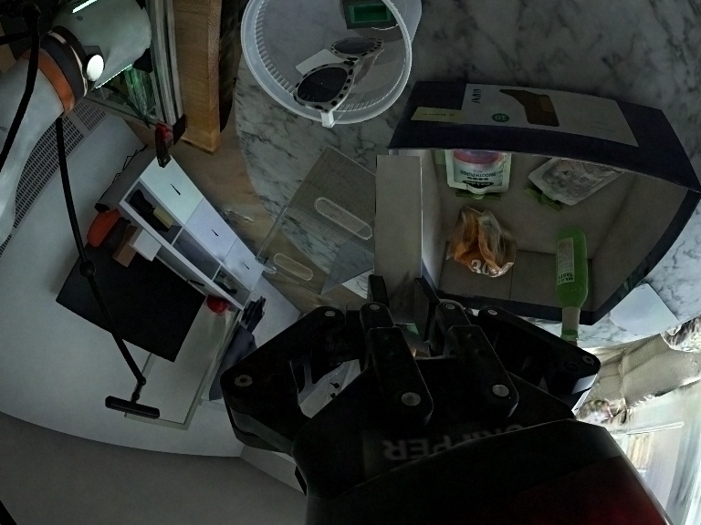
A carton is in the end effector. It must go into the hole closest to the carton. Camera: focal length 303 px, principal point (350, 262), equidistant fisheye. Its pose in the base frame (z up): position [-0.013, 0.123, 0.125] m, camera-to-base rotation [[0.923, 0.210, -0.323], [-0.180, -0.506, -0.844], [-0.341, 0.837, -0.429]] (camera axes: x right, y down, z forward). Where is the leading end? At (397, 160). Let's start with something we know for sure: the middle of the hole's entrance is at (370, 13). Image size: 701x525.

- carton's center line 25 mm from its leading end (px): (398, 199)
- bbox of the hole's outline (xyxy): [352, 4, 387, 21]
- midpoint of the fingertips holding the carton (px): (394, 290)
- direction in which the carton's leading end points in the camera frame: [0.03, -1.00, 0.08]
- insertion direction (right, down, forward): [-0.01, -0.99, 0.14]
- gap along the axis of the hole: 140 mm
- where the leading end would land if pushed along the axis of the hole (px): (382, 21)
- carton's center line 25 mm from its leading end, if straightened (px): (400, 198)

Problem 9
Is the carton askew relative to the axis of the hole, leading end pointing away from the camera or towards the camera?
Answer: towards

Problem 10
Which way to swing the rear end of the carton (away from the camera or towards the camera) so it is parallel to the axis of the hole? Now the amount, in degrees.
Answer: 3 degrees towards

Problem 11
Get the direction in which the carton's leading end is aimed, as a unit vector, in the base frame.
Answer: [-0.20, 0.43, -0.88]

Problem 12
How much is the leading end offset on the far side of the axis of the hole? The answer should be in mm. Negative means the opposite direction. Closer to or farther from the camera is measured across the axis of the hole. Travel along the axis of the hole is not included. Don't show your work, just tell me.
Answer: 10

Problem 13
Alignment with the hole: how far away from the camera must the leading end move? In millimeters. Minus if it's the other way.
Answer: -10

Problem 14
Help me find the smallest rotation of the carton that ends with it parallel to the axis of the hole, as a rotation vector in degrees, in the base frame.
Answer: [-3, 3, 2]

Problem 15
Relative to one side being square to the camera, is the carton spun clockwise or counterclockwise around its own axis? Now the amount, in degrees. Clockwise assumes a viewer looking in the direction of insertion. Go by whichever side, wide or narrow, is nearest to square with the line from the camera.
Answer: 5 degrees clockwise

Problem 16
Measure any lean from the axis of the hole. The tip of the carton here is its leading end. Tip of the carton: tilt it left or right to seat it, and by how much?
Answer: Left by 3°

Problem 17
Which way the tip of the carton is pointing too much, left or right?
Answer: It points too much to the right.
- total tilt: 5 degrees
